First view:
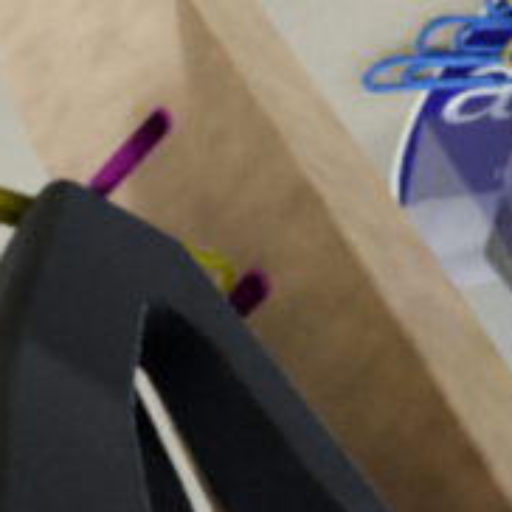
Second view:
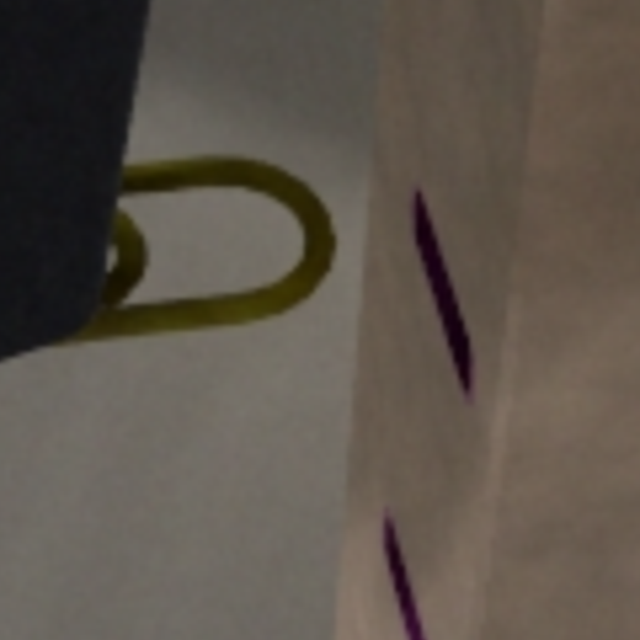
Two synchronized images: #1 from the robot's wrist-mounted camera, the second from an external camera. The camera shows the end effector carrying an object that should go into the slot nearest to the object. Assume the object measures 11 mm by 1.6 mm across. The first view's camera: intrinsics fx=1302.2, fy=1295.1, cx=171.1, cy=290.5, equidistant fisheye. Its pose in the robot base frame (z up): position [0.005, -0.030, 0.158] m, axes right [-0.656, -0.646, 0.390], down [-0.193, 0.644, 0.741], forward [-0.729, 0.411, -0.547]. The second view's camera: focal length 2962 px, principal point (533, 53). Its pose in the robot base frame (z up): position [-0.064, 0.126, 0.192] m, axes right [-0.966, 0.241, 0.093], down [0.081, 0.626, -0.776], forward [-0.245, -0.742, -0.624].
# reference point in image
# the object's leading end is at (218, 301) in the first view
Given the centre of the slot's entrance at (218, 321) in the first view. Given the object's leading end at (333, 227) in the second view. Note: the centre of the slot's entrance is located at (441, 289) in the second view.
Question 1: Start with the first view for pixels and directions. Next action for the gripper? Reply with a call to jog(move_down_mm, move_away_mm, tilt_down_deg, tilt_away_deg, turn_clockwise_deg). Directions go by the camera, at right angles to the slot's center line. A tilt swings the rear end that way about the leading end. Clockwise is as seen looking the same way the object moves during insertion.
jog(1.9, 3.4, -1, 0, -4)

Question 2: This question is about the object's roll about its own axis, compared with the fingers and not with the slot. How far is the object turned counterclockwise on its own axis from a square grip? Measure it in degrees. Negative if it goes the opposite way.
-1
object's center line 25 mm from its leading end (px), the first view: (23, 250)
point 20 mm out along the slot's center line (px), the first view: (77, 282)
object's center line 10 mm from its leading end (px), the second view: (133, 248)
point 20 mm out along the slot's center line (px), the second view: (37, 331)
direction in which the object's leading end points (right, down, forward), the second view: [0.96, -0.09, 0.26]
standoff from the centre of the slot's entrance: 4.9 mm
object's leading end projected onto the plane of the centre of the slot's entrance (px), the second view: (428, 217)
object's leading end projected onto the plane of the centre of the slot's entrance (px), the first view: (249, 310)
